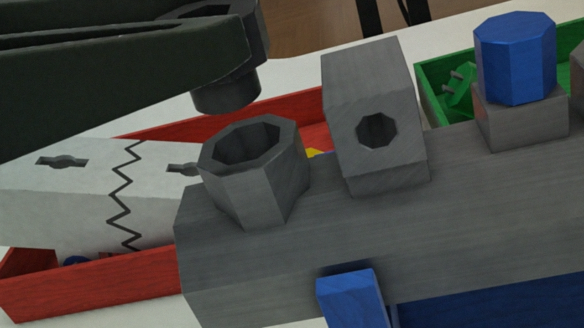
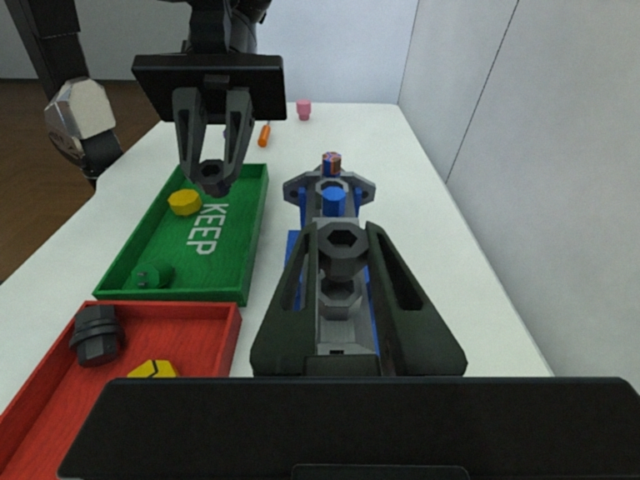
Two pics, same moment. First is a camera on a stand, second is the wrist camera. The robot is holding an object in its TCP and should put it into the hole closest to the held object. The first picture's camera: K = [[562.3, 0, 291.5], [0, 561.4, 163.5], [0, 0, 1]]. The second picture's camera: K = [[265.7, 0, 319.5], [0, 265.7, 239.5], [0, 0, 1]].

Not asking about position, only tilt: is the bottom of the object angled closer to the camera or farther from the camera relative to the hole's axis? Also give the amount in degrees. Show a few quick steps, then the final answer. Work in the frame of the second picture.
Bottom at (339, 269)
20 mm back along its center line: (342, 239)
If it were straight, that would be at (342, 242)
The difference has a component of 2.1 px farther from the camera
At about 1.56 px/mm, that's 2.1 / 1.56 = 1.3 mm
Its tail end leans asin(1.3 / 20) = 4° that way, so its bottom points closer to the camera
Answer: Closer, 4 degrees

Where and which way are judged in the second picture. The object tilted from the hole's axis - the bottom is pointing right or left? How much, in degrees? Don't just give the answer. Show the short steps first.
Bottom at (339, 269)
20 mm back along its center line: (342, 239)
If it were straight, that would be at (342, 242)
The difference has a component of 0.8 px left
At about 2.21 px/mm, that's 0.8 / 2.21 = 0.4 mm
Its tail end leans asin(0.4 / 20) = 1° that way, so its bottom points right
Answer: Right, 1 degree

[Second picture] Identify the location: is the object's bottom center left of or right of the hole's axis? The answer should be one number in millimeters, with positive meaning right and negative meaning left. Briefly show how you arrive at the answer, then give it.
Bottom at (339, 269), hole at (337, 285)
Gap along the axis ≈ 13.5 mm
Pushed straight in, it lands at (338, 285)
Its miss has a component of 0.8 px right
Scale that way ≈ 1.86 px/mm
Offset = 0.8 / 1.86 = 0.4 mm
Answer: 0.4

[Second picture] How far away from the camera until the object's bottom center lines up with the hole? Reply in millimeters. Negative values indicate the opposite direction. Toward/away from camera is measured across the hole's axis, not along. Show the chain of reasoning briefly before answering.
The second picture: bottom at (339, 269), hole at (337, 285)
The first picture: bottom at (228, 97), hole at (246, 142)
Let g be the gap along the axis, d the offset away from the second picture's camera, and s the offset to the right in the second picture
s ≈ 0.4 mm
In the second picture it looks 8.1 mm out along the axis: 0.58 g + 0.81 d = 8.1
In the first picture it looks 11.6 mm out along the axis: 0.88 g - 0.19 d - 0.44 s = 11.6
Solving: g = 13.5 mm, d = 0.4 mm
Answer: -0.4

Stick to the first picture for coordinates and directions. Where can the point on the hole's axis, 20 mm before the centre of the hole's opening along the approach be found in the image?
(218, 73)

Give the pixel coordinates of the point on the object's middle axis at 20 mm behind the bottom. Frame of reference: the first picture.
(203, 19)

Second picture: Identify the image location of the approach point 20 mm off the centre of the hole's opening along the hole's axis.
(339, 261)

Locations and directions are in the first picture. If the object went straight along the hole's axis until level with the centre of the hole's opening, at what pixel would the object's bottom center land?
(246, 143)
